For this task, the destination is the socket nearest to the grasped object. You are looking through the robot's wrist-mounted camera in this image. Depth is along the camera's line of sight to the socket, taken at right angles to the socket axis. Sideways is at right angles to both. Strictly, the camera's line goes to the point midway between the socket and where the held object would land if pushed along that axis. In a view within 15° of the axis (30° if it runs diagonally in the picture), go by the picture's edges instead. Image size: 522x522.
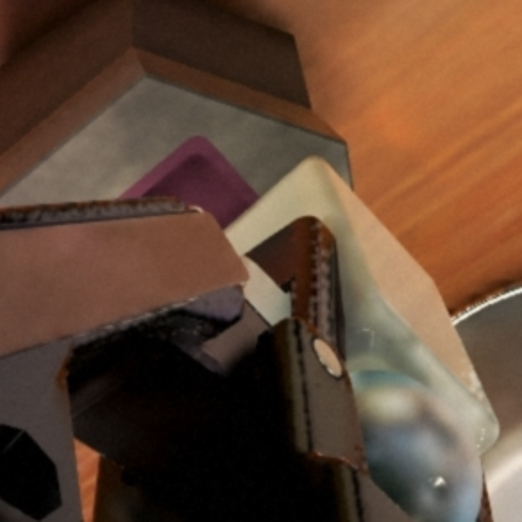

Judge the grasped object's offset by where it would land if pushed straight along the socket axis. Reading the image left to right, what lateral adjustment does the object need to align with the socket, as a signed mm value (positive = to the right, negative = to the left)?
-19 mm
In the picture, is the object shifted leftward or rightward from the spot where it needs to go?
It's shifted rightward.
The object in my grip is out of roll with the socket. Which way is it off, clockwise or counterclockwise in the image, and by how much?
Counterclockwise, by 2°.
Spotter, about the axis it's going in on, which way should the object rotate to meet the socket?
Clockwise
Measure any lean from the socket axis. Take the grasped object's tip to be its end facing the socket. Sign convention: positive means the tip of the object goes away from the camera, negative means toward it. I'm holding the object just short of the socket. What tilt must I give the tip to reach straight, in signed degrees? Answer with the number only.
-2
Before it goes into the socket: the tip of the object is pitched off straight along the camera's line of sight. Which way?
Away from the lens
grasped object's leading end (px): (304, 282)
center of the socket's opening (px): (187, 278)
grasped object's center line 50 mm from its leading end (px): (351, 412)
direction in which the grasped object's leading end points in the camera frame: [-0.23, -0.30, 0.93]
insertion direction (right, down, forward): [-0.31, -0.29, 0.90]
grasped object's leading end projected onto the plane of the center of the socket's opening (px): (276, 237)
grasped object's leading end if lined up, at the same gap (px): (204, 329)
